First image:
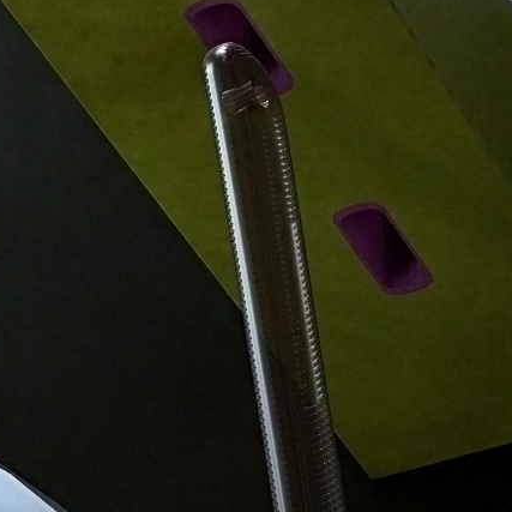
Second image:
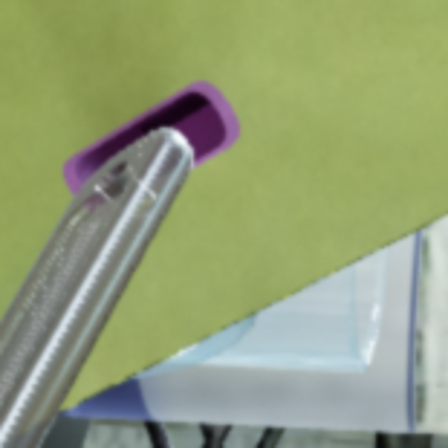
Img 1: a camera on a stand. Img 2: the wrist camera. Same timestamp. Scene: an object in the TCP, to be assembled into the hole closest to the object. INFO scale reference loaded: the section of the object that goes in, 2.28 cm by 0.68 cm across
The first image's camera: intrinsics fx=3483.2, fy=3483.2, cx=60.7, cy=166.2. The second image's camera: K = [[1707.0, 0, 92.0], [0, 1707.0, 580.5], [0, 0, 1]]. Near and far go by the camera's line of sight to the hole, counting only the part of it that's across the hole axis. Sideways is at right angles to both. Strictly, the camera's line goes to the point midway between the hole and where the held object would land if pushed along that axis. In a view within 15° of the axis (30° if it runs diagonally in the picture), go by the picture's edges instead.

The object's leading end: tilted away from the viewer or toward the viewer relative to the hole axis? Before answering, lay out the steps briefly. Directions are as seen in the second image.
If it were straight, the object would be seen about 26° from end-on
It's seen about 37° from end-on
Its tail end leans 37 - 26 = 11° away from the viewer, so its leading end points toward the viewer
=> Toward

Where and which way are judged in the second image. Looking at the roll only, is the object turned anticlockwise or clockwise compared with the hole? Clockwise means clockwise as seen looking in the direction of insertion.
Anticlockwise
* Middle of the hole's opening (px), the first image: x=240, y=48
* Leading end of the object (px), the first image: x=237, y=55
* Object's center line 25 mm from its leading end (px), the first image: x=253, y=160
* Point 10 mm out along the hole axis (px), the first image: x=238, y=86
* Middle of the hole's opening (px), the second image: x=149, y=151
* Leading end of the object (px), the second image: x=148, y=154
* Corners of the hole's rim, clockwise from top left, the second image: x=67, y=164, x=200, y=84, x=235, y=138, x=102, y=215
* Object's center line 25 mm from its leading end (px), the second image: x=95, y=245
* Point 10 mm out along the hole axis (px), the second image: x=134, y=177
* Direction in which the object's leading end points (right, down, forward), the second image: [0.33, -0.69, 0.64]
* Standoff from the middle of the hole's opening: 2.1 mm
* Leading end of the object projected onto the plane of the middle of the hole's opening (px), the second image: x=151, y=148
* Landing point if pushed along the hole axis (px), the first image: x=237, y=47

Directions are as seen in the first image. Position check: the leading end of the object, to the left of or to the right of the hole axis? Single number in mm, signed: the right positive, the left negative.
-0.5

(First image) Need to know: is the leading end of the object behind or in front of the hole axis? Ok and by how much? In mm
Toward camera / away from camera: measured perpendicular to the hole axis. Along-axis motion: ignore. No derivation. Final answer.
In front, 0.3 mm
